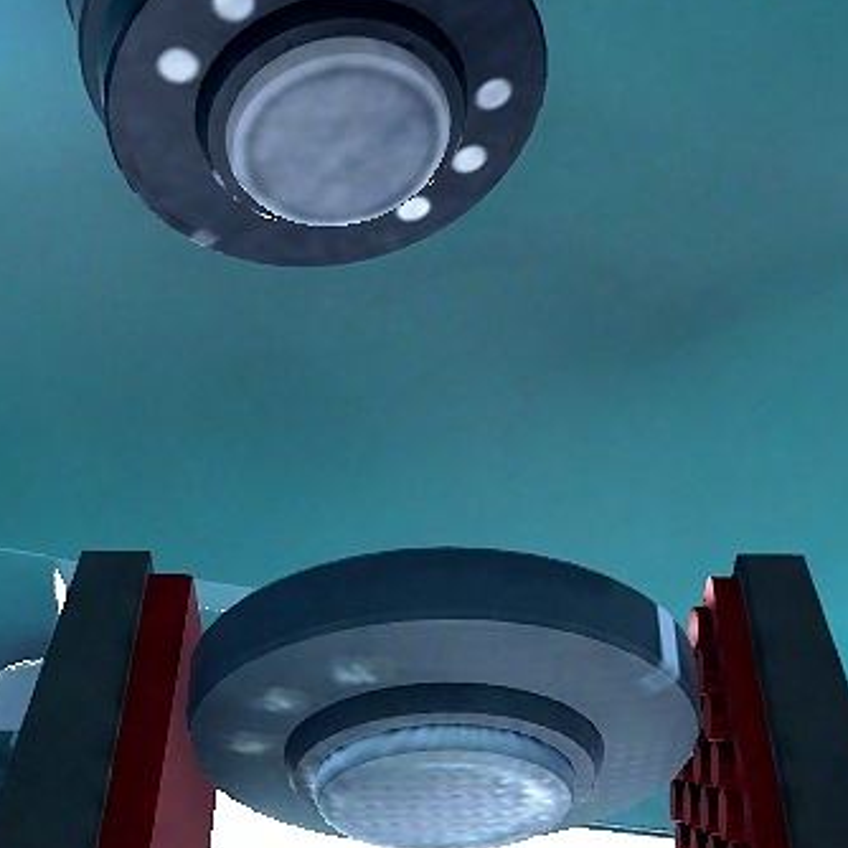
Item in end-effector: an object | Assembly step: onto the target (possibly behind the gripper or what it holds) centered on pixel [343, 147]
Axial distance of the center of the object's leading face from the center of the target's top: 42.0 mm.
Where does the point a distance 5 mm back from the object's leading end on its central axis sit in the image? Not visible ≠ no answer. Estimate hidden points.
(444, 746)
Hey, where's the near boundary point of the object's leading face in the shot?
(407, 544)
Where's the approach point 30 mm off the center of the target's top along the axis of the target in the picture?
(420, 443)
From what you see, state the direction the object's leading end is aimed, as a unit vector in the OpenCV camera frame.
[-0.02, -0.84, 0.54]
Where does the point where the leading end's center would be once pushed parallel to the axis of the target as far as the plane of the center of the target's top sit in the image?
(340, 263)
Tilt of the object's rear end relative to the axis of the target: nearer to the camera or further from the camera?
Nearer
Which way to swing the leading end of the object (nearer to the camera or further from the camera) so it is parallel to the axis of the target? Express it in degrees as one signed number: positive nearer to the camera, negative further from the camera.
2
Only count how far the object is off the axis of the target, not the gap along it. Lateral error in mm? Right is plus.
-2.6 mm
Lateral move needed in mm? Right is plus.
2.6 mm
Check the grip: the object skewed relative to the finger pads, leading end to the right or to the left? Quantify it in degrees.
Left, 1°
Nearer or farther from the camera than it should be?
farther
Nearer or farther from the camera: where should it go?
nearer
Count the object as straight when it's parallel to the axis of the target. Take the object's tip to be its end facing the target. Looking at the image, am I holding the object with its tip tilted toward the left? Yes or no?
No
